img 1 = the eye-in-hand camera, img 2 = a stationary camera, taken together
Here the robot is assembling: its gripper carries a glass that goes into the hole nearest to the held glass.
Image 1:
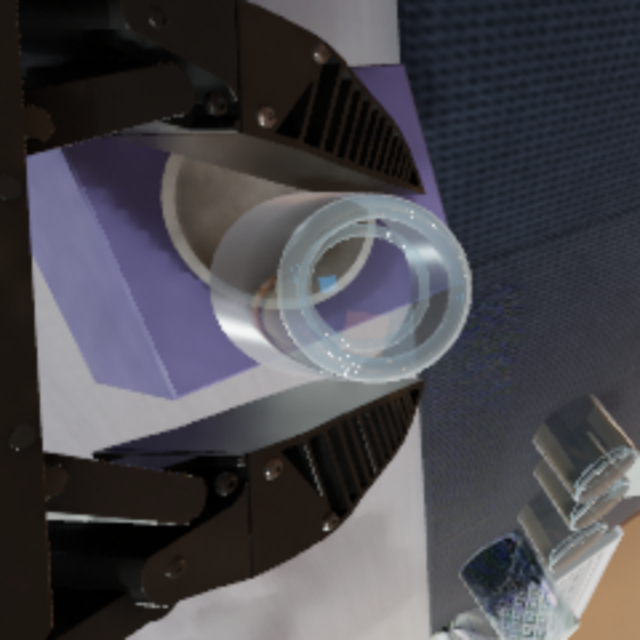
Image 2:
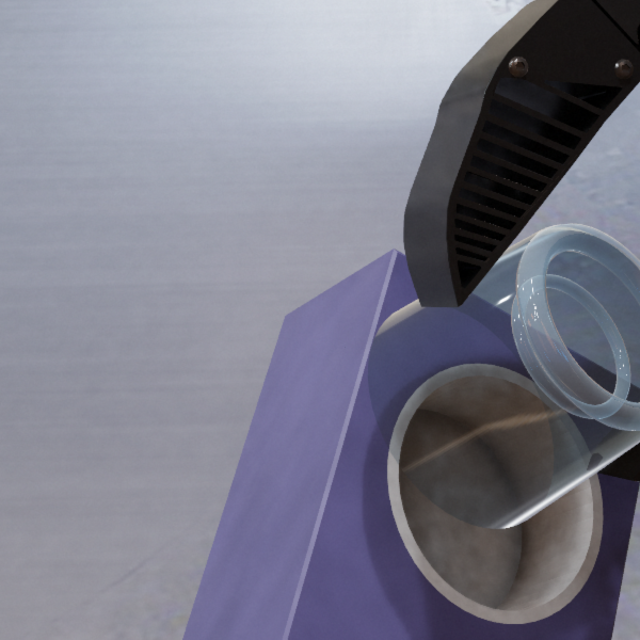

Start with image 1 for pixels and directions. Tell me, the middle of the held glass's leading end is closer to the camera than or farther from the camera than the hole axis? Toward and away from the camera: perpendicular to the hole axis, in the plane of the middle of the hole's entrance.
Farther
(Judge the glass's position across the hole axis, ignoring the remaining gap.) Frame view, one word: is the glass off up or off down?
down
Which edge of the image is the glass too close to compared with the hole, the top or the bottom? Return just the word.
bottom
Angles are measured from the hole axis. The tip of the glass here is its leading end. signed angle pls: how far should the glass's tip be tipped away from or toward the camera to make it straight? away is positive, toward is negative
-12.3°
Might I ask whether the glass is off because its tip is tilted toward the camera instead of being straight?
No
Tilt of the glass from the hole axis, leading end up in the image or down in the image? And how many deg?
Down, 0.6°
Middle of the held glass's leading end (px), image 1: (320, 285)
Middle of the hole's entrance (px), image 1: (282, 208)
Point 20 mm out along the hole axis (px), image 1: (324, 206)
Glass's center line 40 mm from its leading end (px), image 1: (381, 289)
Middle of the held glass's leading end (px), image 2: (463, 413)
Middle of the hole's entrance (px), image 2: (499, 490)
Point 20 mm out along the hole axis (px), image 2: (556, 467)
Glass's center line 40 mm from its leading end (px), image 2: (600, 327)
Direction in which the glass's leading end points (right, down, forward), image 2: [-0.66, 0.47, 0.59]
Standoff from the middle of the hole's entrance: 0.014 m
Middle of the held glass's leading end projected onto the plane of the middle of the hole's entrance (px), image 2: (426, 431)
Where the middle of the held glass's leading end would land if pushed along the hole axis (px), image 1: (292, 284)
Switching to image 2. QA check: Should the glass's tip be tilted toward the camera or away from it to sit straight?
The tip should be tilted 10.9° away from the camera.
